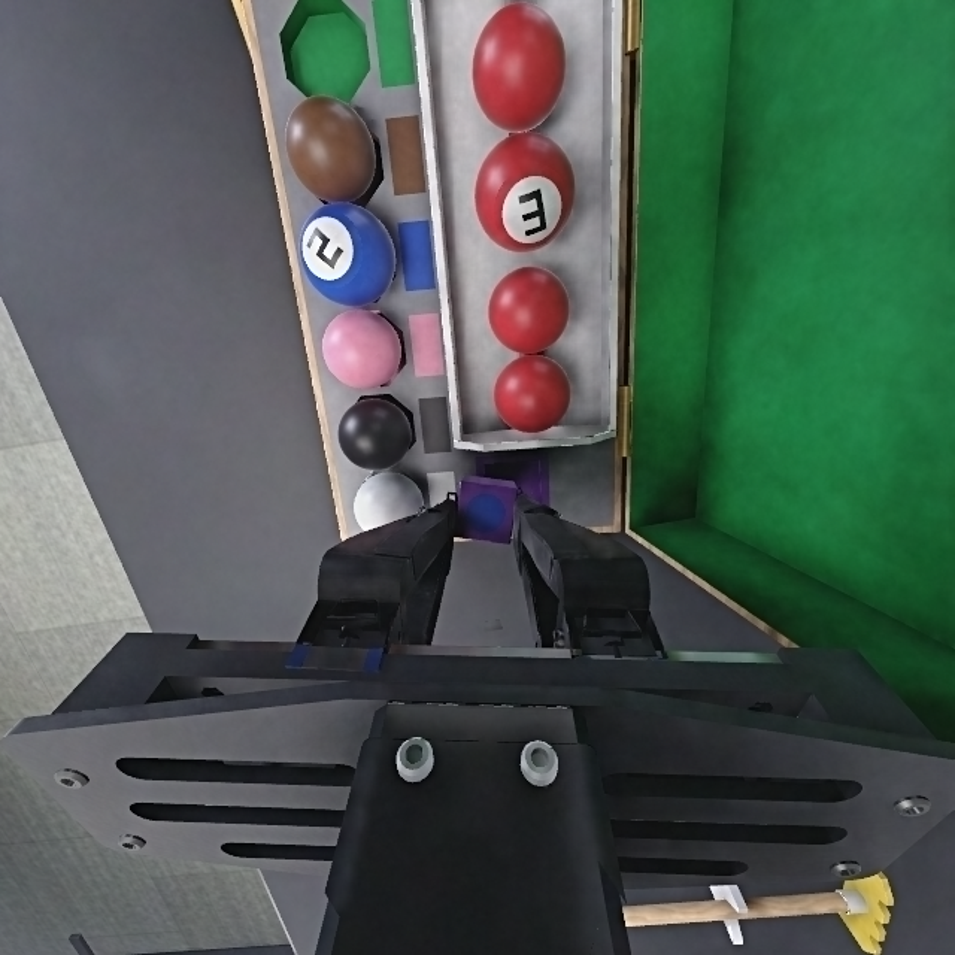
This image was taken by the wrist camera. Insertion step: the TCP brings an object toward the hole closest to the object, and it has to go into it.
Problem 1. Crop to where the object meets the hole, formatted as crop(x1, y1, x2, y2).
crop(370, 400, 590, 620)
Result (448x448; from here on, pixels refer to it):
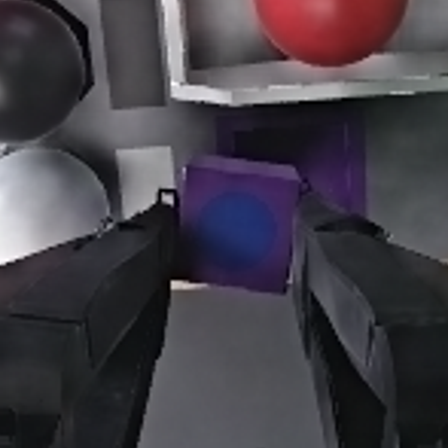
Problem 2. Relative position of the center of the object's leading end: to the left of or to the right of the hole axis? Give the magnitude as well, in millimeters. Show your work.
Leading end at [237, 210], hole at [292, 182]
Gap along the axis ≈ 9.2 mm
Pushed straight in, it lands at [237, 196]
Its miss has a component of 55.8 px to the left
Scale that way ≈ 4.55 px/mm
Offset = 55.8 / 4.55 = 12.3 mm
=> 12.3 mm left
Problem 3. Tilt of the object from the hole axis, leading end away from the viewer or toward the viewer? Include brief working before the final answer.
Leading end at [237, 210]
20 mm back along its center line: [236, 229]
If it were straight, that would be at [236, 247]
The difference has a component of 17.4 px toward the viewer
At about 4.97 px/mm, that's 17.4 / 4.97 = 3.5 mm
Its back end leans asin(3.5 / 20) = 10° that way, so its leading end points away from the viewer
=> Away
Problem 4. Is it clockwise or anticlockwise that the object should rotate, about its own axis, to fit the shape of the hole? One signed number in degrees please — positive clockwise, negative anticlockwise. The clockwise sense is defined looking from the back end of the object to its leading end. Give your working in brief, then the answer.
Across its leading end, its midline runs from [185, 204] to [288, 217]
Matched to the hole, that would run from [185, 213] to [289, 208]
So it's rolled about 11° clockwise
=> -11
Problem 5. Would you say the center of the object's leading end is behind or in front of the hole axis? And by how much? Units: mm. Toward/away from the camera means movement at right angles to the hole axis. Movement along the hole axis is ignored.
2.5 mm behind
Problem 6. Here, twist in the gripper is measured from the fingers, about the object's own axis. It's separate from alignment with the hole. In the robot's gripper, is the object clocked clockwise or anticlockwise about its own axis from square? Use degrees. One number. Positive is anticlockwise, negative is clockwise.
-7
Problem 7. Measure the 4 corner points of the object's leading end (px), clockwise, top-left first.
[191, 152], [296, 166], [281, 268], [178, 254]
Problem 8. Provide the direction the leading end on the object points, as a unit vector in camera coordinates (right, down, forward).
[0.03, -0.11, 0.99]
